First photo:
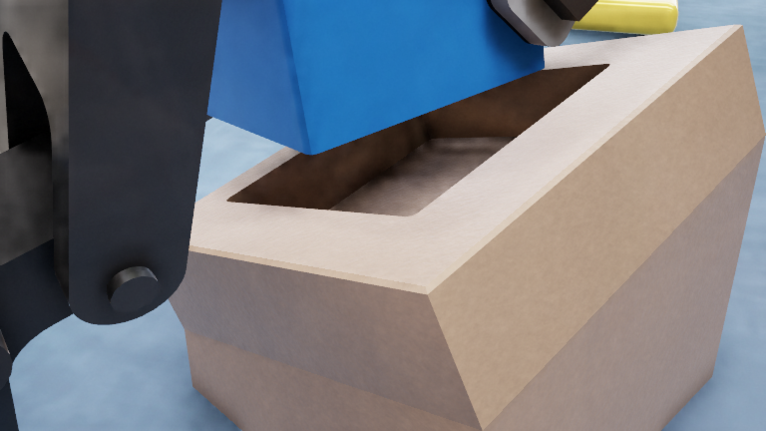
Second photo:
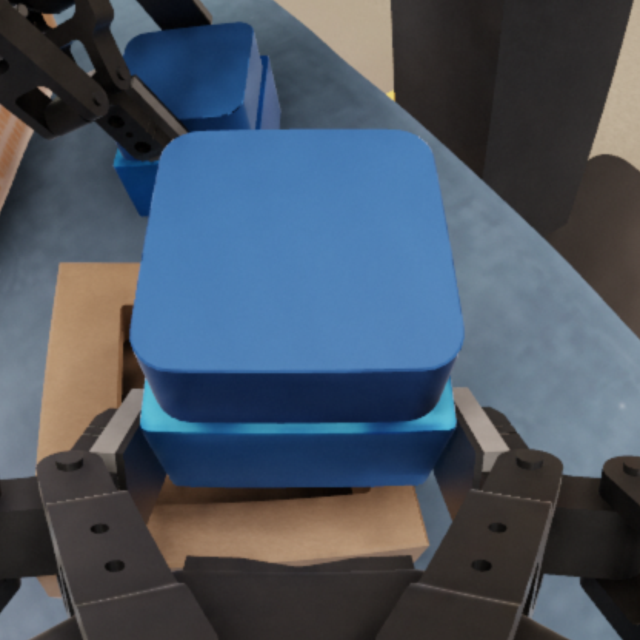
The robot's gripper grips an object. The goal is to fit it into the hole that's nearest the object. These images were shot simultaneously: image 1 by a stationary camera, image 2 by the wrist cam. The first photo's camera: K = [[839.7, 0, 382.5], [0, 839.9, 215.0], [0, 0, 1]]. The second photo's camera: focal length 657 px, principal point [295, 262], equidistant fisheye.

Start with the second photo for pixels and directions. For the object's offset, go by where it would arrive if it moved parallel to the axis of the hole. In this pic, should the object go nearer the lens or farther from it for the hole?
Nearer
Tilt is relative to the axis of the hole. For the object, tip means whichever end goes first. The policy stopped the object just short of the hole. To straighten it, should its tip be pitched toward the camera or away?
Its tip should be pitched toward the camera.
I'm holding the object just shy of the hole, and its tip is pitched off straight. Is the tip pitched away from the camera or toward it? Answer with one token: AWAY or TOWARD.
AWAY
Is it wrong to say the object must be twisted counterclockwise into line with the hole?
No
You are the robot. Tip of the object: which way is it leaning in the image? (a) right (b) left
a
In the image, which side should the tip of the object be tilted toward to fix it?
Left
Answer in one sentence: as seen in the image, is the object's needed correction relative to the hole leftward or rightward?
Its needed correction is leftward.
